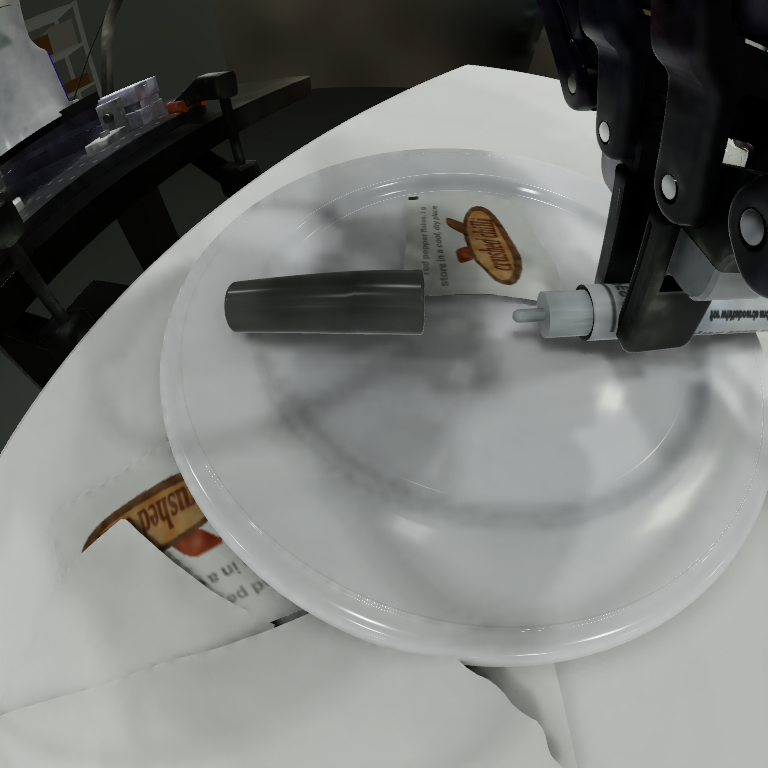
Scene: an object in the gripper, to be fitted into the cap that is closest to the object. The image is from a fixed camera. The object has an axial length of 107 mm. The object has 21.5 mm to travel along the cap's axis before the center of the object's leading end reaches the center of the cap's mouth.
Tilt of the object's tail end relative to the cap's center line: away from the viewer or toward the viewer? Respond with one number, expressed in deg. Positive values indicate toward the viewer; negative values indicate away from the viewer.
+4

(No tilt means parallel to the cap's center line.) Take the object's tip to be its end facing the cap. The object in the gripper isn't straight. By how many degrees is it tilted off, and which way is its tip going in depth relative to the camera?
4°, tip away from the camera

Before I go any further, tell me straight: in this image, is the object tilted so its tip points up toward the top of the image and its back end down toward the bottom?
No

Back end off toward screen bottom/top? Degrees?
Toward screen top, 6°

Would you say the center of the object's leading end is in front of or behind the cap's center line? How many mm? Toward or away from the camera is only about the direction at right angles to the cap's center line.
Hard to tell from this view: probably between 10.0 mm in front and 10.0 mm behind. I'd look again from closer, or from another side.
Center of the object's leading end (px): (512, 316)
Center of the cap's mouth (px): (423, 302)
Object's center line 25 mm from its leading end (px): (605, 311)
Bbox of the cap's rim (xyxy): [422, 275, 424, 328]
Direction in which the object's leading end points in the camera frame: [-0.99, 0.08, 0.14]
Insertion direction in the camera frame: [-1.00, 0.00, 0.06]
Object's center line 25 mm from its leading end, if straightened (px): (602, 321)
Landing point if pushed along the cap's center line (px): (422, 314)
